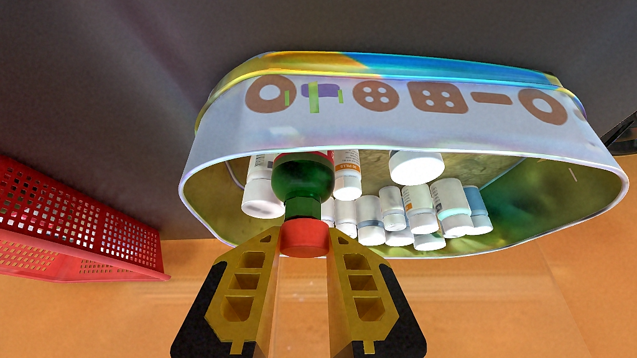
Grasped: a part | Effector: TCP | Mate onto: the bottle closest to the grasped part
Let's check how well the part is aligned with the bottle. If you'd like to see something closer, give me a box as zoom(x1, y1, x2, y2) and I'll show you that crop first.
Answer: zoom(260, 170, 360, 270)
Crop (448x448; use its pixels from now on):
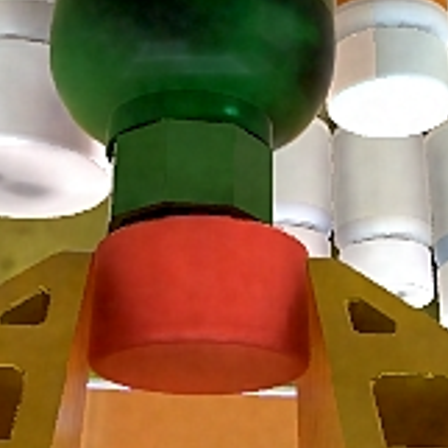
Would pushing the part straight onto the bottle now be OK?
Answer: Not yet. Move the part 1.8 mm left. Then guide it straight on.
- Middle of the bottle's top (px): [189, 234]
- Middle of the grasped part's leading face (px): [202, 254]
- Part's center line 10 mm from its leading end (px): [200, 332]
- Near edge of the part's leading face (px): [204, 213]
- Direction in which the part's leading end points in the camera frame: [0.00, -0.85, 0.52]
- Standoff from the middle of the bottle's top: 2.6 mm
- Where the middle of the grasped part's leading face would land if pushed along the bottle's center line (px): [203, 235]
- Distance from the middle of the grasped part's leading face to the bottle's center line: 1.8 mm
